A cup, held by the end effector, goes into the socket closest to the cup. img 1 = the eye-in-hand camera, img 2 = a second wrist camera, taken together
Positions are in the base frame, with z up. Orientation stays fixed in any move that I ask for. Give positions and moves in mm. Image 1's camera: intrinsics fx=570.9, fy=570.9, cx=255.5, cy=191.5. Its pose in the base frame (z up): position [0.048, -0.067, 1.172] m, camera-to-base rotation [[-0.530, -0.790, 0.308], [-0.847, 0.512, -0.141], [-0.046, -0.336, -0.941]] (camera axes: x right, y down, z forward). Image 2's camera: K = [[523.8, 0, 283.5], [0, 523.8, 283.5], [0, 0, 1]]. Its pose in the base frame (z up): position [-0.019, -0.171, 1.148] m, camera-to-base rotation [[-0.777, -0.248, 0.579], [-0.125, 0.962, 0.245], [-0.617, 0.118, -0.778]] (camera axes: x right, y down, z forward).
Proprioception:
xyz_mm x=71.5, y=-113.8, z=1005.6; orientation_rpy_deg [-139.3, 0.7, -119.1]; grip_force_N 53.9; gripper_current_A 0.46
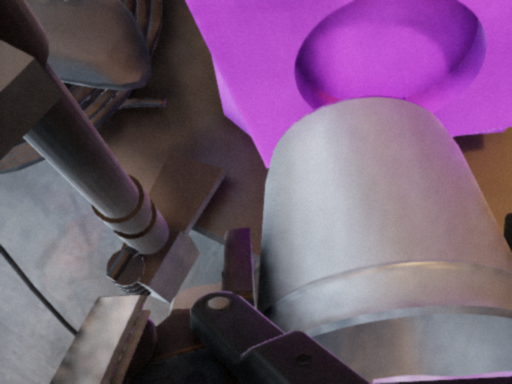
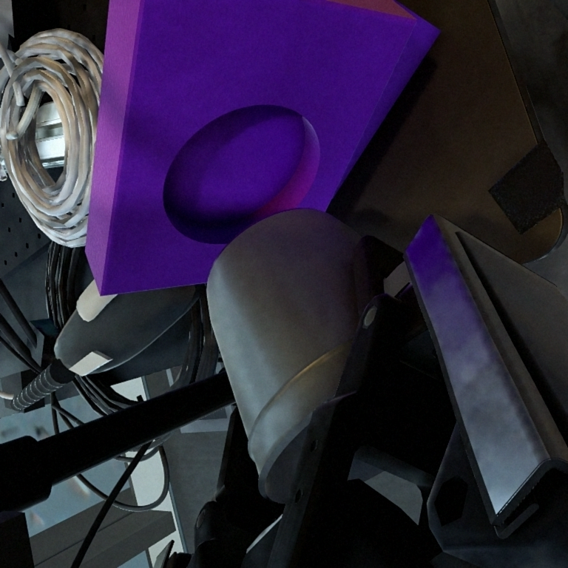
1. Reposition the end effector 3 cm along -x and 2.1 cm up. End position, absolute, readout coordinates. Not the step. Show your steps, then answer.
Now at x=71.5, y=-113.8, z=1005.6
Move by x=-30.0, y=0.0, z=21.0
x: 71.5 - 30.0 = 41.5
y: -113.8 + 0.0 = -113.8
z: 1005.6 + 21.0 = 1026.6
Answer: x=41.5, y=-113.8, z=1026.6
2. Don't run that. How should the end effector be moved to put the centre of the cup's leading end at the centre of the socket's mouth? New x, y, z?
x=93.4, y=-142.8, z=1004.0
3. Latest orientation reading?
[-139.3, 0.7, -119.1]
